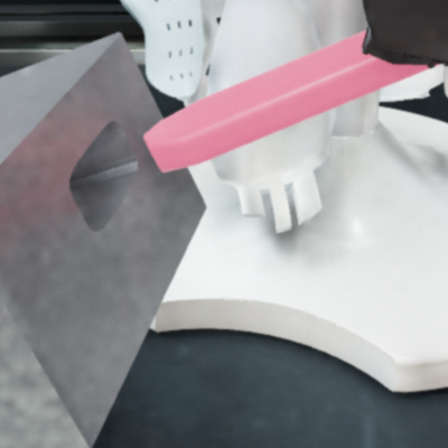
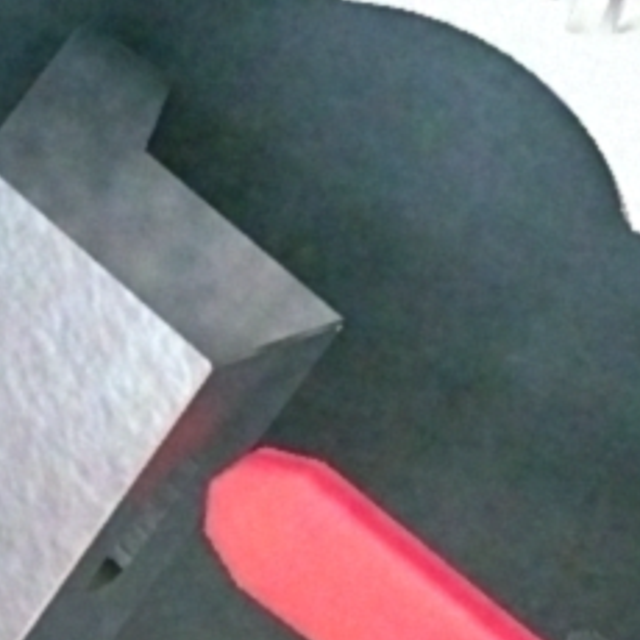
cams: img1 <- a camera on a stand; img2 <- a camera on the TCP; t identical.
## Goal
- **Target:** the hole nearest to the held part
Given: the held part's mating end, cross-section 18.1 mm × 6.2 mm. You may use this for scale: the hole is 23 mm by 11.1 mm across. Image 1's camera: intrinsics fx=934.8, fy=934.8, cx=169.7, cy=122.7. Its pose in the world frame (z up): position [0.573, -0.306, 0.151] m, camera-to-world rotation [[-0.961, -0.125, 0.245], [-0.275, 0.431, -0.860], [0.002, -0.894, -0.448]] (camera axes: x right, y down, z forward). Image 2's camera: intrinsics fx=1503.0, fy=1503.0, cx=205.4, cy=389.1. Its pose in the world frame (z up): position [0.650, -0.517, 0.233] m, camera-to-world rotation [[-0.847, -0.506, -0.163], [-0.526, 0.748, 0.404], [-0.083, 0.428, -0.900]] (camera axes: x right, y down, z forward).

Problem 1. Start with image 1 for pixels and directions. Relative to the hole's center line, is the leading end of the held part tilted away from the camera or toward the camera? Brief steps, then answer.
Leading end at (153, 148)
30 mm back along its center line: (317, 85)
If it were straight, that would be at (319, 95)
The difference has a component of 1.4 px away from the camera
At about 1.75 px/mm, that's 1.4 / 1.75 = 0.8 mm
Its back end leans asin(0.8 / 30) = 2° that way, so its leading end points toward the camera
Answer: Toward

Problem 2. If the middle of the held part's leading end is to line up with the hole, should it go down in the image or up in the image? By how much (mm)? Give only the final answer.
Down, 1.8 mm

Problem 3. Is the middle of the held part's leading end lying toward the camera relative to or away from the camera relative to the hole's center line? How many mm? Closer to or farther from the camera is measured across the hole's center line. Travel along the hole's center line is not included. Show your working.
Image 1: leading end at (153, 148), hole at (106, 174)
Image 2: leading end at (225, 474), hole at (145, 522)
Let g be the gap along the axis, d the offset away from image 1's camera, and s the offset downward in image 1
s ≈ -1.8 mm
In image 1 it looks 8.8 mm out along the axis: 0.87 g + 0.49 d = 8.8
In image 2 it looks -10.6 mm across the axis (down is positive): -0.99 d - 0.17 s = -10.6
Solving: g = 3.9 mm, d = 11.0 mm
Answer: Away, 11.0 mm

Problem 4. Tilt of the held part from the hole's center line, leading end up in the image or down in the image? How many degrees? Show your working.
Leading end at (153, 148)
30 mm back along its center line: (317, 85)
If it were straight, that would be at (319, 95)
The difference has a component of 10.6 px up in the image
At about 6.45 px/mm, that's 10.6 / 6.45 = 1.6 mm
Its back end leans asin(1.6 / 30) = 3° that way, so its leading end points down in the image
Answer: Down, 3 degrees
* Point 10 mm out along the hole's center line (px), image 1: (160, 157)
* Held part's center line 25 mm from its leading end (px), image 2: (386, 613)
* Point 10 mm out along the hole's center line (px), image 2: (205, 578)
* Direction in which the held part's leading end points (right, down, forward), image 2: [-0.73, -0.62, 0.30]
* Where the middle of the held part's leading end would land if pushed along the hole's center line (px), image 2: (201, 452)
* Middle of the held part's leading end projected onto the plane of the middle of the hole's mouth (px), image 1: (133, 154)

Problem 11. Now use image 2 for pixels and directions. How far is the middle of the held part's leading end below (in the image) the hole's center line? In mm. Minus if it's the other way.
-10.7

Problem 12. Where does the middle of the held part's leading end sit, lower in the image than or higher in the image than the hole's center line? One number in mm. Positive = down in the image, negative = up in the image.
-10.7

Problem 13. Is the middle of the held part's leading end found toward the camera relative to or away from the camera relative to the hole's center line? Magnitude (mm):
Toward, 3.3 mm

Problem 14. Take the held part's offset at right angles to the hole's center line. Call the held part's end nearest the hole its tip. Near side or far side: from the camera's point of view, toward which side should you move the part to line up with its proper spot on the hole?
Far side
